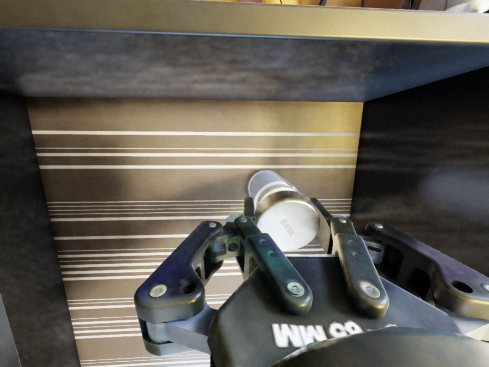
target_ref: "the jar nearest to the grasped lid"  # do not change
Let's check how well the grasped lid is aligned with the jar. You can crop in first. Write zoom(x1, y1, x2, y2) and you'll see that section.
zoom(230, 170, 330, 270)
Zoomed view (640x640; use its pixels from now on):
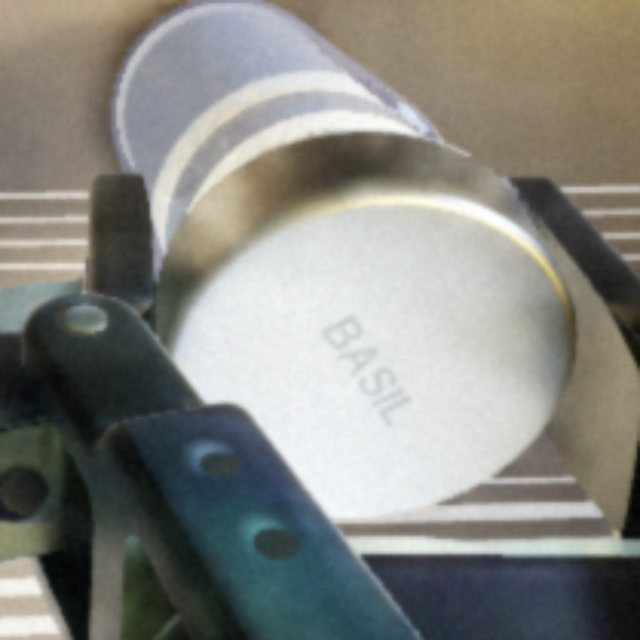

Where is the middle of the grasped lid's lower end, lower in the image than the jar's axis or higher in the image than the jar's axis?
higher

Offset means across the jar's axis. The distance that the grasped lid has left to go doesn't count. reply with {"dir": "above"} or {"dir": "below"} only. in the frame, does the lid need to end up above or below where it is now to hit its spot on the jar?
{"dir": "below"}

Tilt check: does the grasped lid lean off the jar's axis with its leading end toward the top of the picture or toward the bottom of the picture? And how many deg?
up, 15°
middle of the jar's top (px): (310, 233)
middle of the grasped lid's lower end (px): (346, 294)
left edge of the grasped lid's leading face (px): (155, 293)
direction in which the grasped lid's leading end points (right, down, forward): [-0.02, -0.46, 0.89]
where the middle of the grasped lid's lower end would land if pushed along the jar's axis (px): (301, 228)
